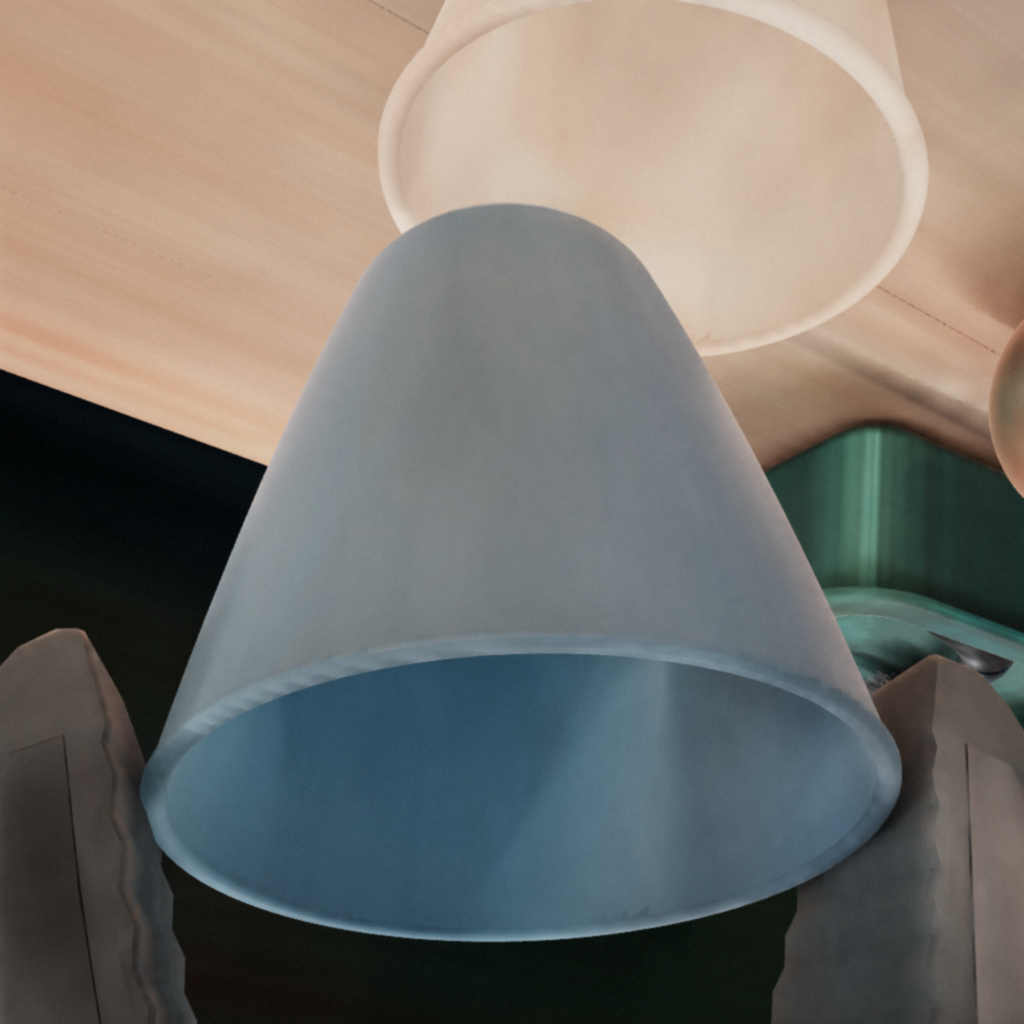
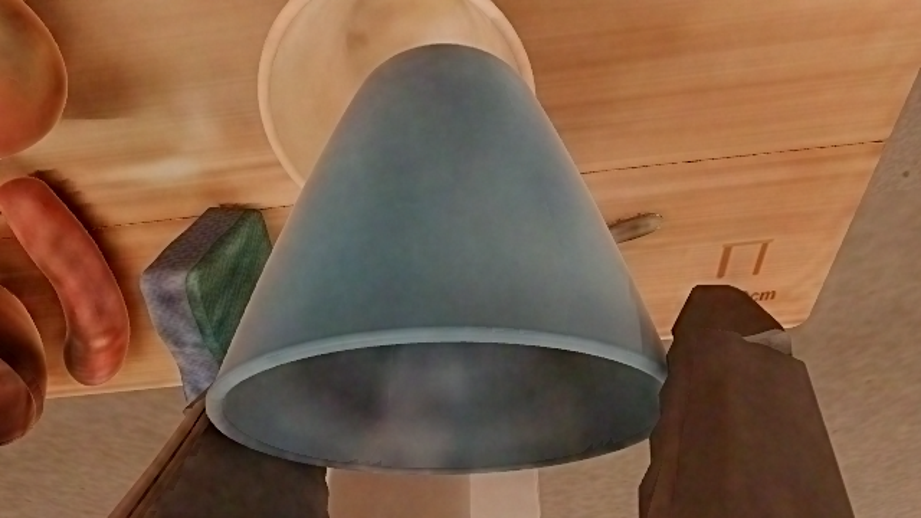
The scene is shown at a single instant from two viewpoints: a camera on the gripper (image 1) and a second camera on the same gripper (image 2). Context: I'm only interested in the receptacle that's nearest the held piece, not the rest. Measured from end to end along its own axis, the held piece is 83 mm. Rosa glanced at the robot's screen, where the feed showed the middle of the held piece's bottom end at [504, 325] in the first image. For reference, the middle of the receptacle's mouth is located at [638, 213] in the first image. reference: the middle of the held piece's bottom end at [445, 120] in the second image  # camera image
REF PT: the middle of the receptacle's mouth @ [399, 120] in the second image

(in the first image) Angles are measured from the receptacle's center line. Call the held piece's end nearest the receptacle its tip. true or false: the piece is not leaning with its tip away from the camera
false

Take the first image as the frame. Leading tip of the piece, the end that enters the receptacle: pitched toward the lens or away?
Away

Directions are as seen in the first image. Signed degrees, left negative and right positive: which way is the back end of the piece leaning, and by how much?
+10°

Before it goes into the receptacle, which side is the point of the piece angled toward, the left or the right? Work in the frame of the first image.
It's angled toward the left.

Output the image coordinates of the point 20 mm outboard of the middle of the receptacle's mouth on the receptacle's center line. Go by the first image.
[623, 313]

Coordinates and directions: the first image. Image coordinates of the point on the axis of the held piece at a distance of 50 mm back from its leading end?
[513, 588]

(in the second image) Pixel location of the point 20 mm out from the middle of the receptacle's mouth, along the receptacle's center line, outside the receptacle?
[395, 147]

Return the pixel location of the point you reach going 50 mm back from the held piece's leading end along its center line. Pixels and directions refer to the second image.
[447, 277]

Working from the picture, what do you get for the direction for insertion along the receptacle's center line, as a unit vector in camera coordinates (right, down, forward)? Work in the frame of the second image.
[-0.03, -0.62, 0.78]

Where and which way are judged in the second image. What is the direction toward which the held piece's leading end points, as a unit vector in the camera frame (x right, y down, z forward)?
[-0.02, -0.83, 0.55]

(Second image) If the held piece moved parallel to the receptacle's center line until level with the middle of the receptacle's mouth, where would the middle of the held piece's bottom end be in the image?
[445, 87]

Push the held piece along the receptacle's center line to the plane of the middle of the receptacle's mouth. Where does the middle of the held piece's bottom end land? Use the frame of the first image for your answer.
[530, 198]

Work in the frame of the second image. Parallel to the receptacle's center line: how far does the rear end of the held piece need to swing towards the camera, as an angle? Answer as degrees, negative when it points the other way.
18

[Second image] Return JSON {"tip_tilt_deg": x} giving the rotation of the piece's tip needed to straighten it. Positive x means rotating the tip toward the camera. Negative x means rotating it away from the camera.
{"tip_tilt_deg": -18}

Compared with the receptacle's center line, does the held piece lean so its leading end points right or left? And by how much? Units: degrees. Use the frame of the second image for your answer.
left, 2°

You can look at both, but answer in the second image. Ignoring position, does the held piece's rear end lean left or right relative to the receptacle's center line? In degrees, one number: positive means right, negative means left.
2
